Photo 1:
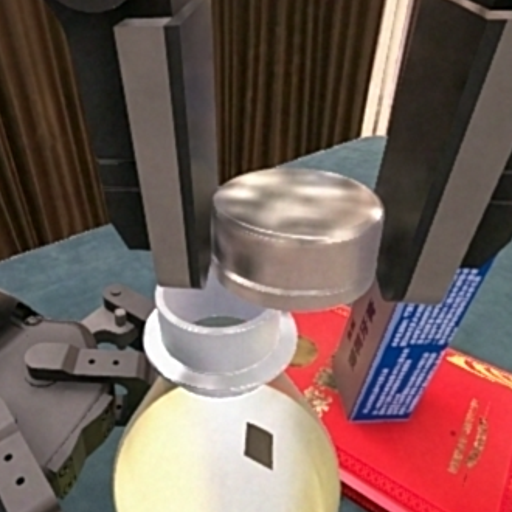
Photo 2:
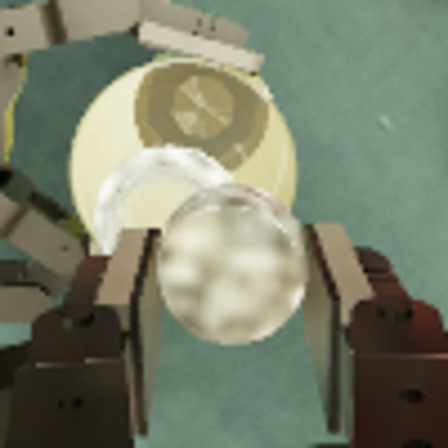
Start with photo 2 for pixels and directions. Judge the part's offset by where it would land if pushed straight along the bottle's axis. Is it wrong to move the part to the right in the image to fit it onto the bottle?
Yes
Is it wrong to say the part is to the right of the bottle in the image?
No
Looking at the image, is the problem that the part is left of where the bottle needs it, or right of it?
It's right of it.
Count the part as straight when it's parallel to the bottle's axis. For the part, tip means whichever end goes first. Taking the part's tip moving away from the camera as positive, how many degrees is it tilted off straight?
2°
